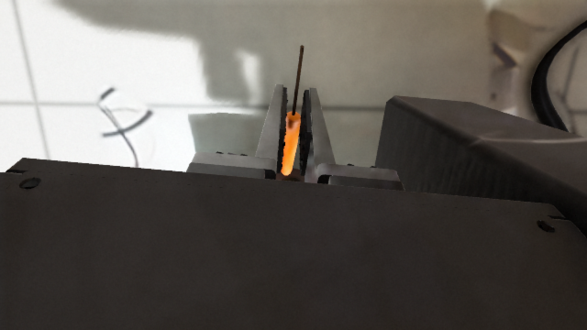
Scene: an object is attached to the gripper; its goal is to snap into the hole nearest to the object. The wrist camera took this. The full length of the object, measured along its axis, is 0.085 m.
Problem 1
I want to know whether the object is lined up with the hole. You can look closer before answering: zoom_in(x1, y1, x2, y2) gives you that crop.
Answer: zoom_in(240, 120, 340, 220)
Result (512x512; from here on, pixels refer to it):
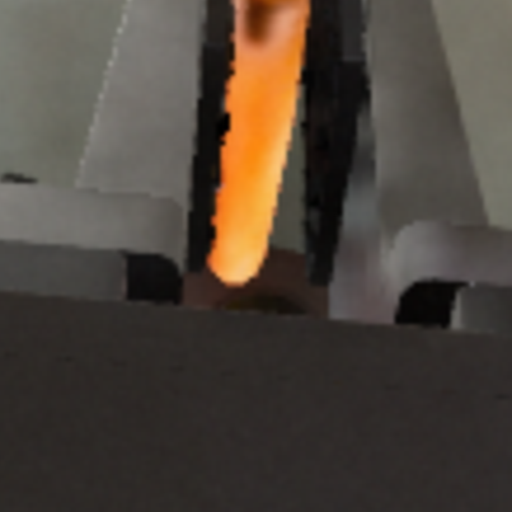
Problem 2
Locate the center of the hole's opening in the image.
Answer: (263, 331)
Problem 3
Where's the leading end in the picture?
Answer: (233, 268)
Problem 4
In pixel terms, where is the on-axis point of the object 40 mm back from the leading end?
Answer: (266, 18)
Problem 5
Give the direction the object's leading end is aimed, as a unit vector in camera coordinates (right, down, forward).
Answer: [-0.10, 0.68, 0.72]
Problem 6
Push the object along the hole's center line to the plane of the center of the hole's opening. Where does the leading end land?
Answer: (233, 276)
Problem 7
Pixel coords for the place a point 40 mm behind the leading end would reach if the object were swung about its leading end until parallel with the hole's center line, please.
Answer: (238, 20)
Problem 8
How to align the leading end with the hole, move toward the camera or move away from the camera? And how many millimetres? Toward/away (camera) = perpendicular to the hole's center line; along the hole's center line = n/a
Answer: toward, 8.6 mm
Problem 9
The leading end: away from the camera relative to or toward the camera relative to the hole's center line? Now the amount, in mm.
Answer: away, 8.6 mm
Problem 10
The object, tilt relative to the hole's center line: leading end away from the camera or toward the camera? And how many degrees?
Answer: toward, 1°
